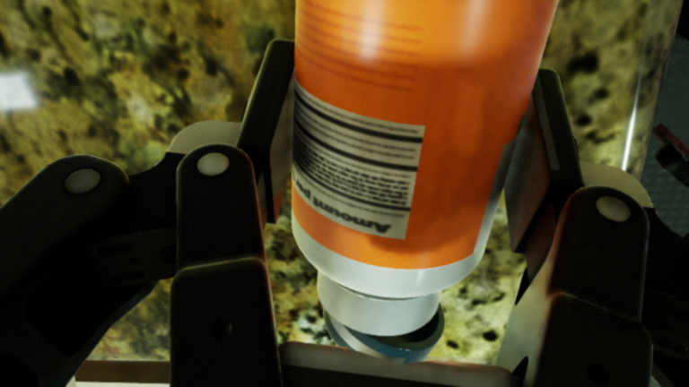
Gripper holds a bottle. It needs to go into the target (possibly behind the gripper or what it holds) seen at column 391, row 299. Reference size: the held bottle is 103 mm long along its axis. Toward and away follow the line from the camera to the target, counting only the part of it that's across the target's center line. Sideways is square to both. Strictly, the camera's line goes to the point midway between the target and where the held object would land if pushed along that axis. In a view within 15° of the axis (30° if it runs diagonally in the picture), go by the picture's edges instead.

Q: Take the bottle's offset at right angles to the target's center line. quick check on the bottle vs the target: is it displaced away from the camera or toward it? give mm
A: toward the camera, 21 mm
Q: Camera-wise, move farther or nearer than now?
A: Farther
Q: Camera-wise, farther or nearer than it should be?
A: Nearer
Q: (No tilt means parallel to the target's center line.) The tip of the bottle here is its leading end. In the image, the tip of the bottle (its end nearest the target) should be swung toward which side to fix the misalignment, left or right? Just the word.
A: left
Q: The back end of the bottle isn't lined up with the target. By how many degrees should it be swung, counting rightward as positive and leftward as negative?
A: +15°
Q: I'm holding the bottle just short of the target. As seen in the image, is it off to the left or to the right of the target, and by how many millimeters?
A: To the left, 5 mm
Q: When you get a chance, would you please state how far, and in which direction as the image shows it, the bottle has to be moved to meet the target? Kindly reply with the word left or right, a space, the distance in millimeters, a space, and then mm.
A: right 5 mm
